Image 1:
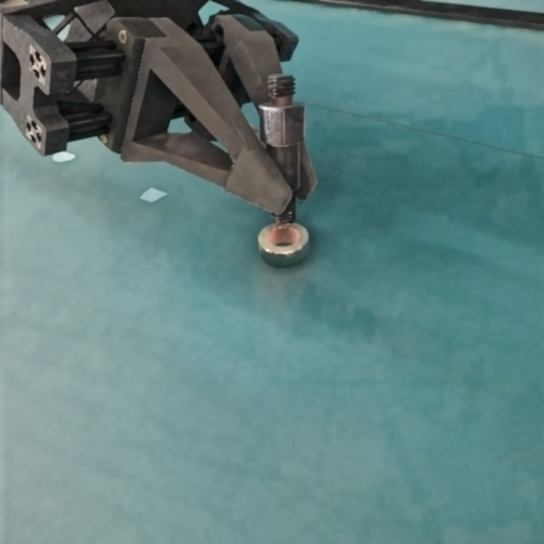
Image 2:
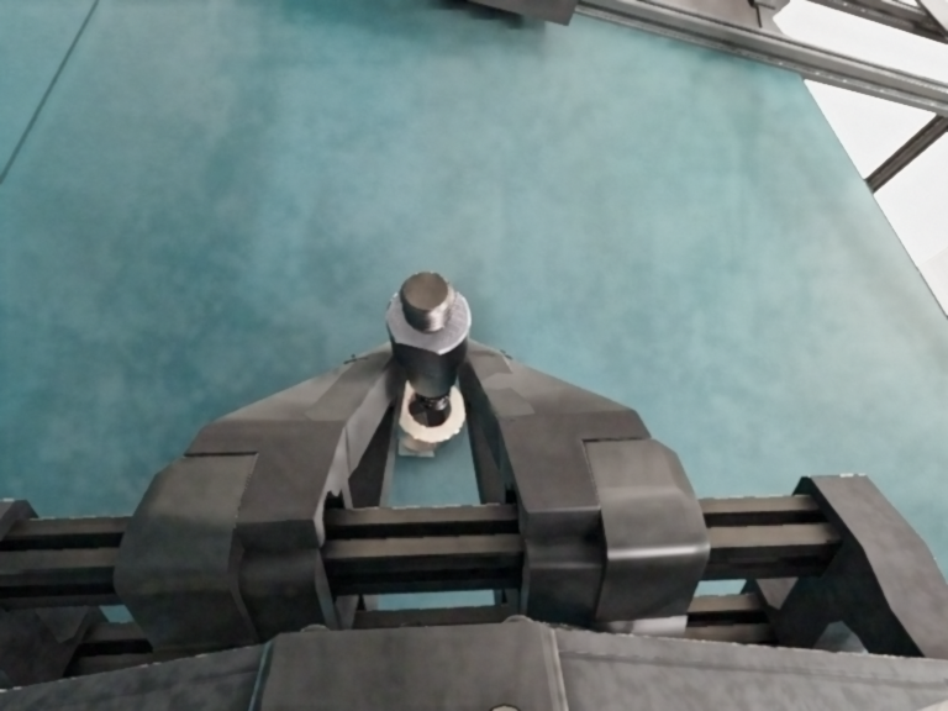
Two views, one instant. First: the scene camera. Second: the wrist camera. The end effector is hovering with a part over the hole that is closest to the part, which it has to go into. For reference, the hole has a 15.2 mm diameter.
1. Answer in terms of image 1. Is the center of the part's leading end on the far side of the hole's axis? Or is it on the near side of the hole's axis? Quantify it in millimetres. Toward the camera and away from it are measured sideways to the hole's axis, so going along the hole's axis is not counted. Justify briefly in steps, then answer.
Image 1: bottom at x=283, y=222, hole at x=283, y=236
Image 2: bottom at x=433, y=395, hole at x=429, y=406
Let g be the gap along the axis, d the offset away from image 1's camera, and s the offset to the right in image 1
s ≈ 0.3 mm
In image 1 it looks 6.7 mm out along the axis: 0.78 g + 0.63 d = 6.7
In image 2 it looks 3.9 mm out along the axis: 0.46 g - 0.78 d + 0.42 s = 3.9
Solving: g = 8.5 mm, d = 0.2 mm
So: 0.2 mm to the far side

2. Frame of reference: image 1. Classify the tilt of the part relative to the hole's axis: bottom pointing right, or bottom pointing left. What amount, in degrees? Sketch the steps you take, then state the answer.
Bottom at x=283, y=222
50 mm back along its center line: x=281, y=116
If it were straight, that would be at x=276, y=126
The difference has a component of 6.2 px right
At about 2.36 px/mm, that's 6.2 / 2.36 = 2.6 mm
Its upper end leans asin(2.6 / 50) = 3° that way, so its bottom points left
So: 3° left

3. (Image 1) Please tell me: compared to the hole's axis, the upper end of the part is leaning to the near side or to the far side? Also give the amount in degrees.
14° to the far side
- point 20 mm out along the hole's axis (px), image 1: x=280, y=203
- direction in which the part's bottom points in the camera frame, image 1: [0.02, 0.87, 0.48]
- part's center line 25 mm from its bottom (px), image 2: x=431, y=366
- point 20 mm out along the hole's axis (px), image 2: x=442, y=380
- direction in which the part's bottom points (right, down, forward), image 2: [-0.05, 0.41, 0.91]
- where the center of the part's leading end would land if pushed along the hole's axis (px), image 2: x=428, y=406
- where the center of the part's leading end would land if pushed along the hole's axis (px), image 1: x=283, y=236
